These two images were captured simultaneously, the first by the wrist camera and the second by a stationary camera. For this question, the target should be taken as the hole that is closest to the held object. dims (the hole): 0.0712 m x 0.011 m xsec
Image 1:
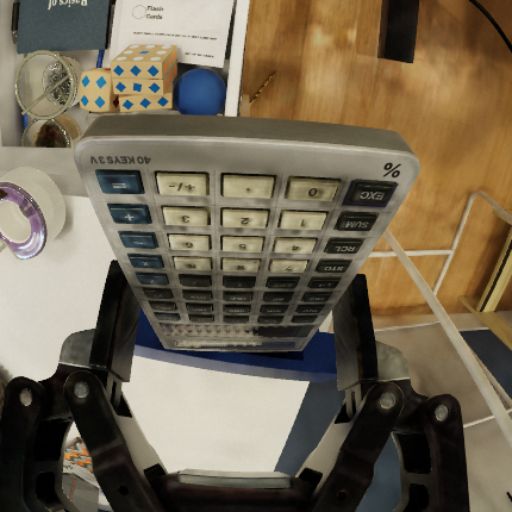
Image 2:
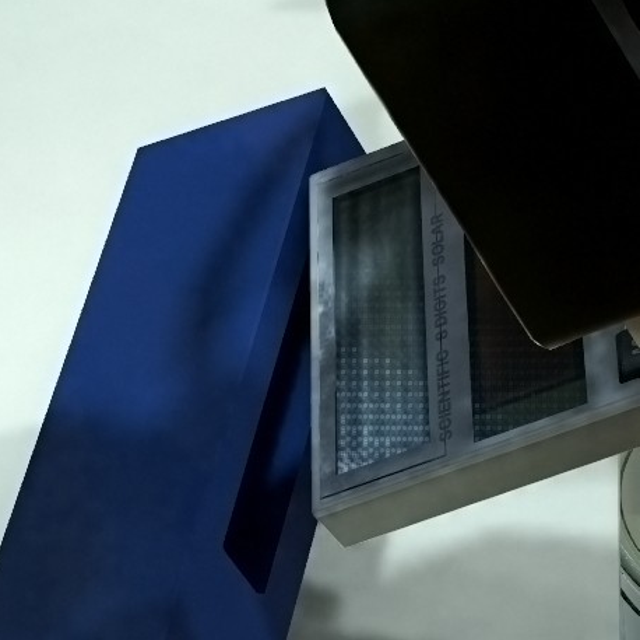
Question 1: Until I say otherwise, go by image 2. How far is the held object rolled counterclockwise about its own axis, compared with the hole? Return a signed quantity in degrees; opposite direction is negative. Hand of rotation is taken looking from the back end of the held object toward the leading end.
6
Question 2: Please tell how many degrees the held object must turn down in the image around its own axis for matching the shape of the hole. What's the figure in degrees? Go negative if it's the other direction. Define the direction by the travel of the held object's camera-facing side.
-6
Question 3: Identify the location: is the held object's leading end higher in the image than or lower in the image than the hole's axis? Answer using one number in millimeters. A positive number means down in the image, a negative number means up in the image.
-4.3
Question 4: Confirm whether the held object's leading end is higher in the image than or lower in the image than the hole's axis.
Higher
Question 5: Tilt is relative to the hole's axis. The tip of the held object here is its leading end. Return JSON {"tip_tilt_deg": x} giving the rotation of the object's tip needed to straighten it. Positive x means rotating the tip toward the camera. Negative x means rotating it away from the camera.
{"tip_tilt_deg": -9}
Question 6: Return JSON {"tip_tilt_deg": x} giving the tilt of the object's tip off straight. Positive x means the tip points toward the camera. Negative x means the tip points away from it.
{"tip_tilt_deg": 9}
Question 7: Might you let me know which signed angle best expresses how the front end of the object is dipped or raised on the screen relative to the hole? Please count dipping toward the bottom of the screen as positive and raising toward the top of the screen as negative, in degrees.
+4°
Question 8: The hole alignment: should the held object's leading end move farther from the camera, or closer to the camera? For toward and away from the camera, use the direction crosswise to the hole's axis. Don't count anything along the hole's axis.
Closer
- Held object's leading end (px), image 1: (233, 343)
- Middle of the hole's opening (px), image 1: (240, 342)
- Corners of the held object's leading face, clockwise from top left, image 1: (166, 332), (300, 334), (302, 351), (164, 349)
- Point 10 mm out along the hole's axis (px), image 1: (244, 338)
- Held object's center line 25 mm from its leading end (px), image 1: (234, 327)
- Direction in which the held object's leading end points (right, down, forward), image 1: [-0.11, 0.60, 0.80]
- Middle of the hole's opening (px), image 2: (291, 400)
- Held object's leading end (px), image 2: (323, 358)
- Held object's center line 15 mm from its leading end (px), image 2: (420, 323)
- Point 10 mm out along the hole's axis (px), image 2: (353, 382)
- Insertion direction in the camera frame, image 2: [-0.84, 0.25, 0.48]
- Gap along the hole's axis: 5.5 mm
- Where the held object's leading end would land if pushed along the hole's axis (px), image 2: (289, 368)
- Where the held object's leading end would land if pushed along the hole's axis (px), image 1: (231, 345)
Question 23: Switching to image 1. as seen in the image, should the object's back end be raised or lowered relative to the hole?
it should be lowered.
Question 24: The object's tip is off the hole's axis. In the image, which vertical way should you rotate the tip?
Up
